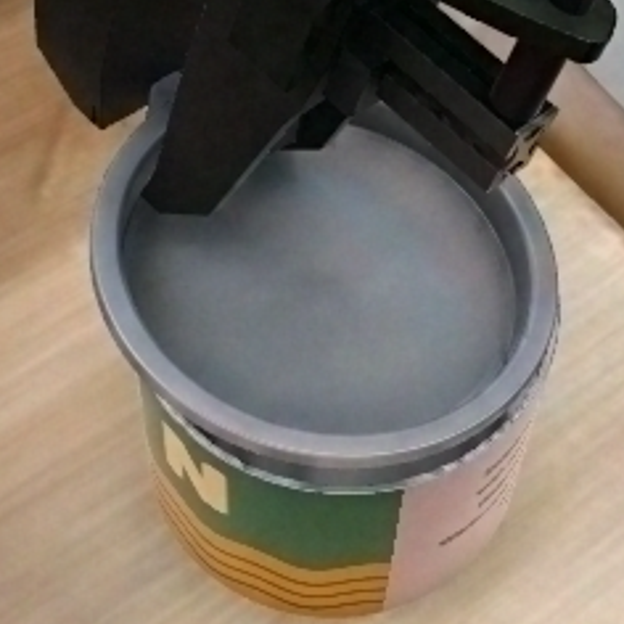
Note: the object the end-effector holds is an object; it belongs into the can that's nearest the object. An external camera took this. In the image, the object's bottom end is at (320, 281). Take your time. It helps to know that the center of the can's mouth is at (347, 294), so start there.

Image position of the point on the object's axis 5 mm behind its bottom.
(327, 262)
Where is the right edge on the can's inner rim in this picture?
(552, 308)
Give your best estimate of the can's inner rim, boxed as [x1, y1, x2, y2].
[138, 129, 551, 485]
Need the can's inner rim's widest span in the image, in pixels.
413 px
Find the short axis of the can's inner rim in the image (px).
353 px
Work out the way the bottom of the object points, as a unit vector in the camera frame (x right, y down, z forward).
[-0.26, 0.60, 0.76]
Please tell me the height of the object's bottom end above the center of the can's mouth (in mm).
8.0 mm
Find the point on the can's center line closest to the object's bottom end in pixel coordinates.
(349, 266)
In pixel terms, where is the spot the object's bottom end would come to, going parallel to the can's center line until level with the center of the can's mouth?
(318, 309)
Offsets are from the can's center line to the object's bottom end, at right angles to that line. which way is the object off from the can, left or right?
left
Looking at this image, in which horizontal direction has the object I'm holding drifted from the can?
To the left.
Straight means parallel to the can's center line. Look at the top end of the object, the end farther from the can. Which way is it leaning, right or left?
Right
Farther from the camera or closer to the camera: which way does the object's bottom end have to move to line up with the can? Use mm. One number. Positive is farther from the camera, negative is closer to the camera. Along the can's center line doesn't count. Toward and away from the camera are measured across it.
2.9
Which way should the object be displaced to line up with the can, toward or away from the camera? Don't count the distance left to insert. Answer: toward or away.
away
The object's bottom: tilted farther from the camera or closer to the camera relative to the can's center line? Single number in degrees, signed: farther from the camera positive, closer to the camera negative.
-3.6
